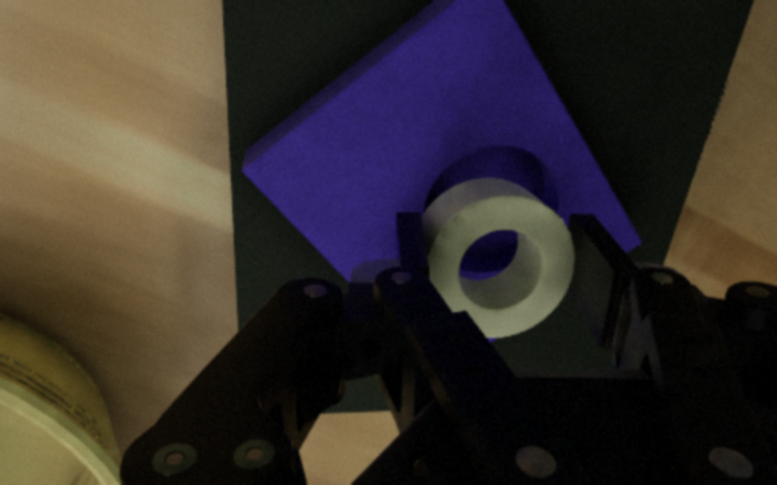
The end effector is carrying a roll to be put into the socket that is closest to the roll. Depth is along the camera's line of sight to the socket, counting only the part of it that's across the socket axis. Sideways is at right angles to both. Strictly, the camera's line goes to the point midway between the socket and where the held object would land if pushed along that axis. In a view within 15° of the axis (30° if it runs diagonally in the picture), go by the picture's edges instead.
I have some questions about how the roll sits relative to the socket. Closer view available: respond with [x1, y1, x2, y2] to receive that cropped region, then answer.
[290, 60, 590, 360]
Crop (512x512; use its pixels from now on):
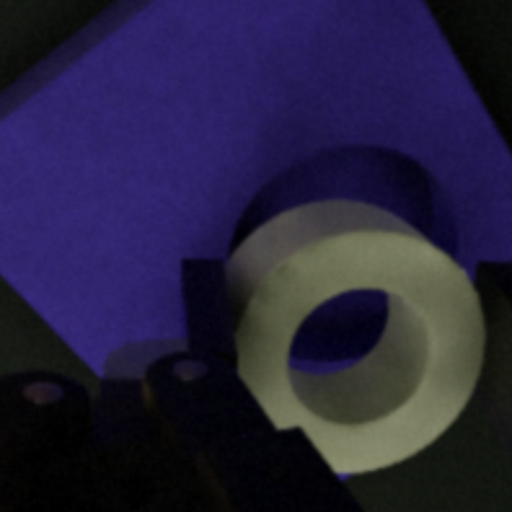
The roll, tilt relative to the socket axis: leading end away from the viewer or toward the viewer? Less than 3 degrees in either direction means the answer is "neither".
Away
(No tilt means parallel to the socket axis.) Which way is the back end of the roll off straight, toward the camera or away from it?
Toward the camera, by 6°.
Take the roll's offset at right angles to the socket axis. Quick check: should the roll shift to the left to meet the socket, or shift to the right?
It should shift to the right.
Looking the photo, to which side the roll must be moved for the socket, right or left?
Right
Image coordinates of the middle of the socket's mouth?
x=343, y=259
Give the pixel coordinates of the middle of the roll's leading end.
x=326, y=314
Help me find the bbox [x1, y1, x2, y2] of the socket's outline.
[227, 144, 457, 361]
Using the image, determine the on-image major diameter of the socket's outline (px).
240 px
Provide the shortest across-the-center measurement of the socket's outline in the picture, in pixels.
205 px
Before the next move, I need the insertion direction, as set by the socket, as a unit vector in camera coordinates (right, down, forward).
[-0.15, -0.46, 0.87]
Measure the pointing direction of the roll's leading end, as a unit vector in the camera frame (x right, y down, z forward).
[-0.13, -0.36, 0.92]
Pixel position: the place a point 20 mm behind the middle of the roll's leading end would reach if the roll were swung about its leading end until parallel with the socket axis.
x=360, y=371
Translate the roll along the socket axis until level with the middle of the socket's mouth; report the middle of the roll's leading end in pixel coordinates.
x=305, y=282
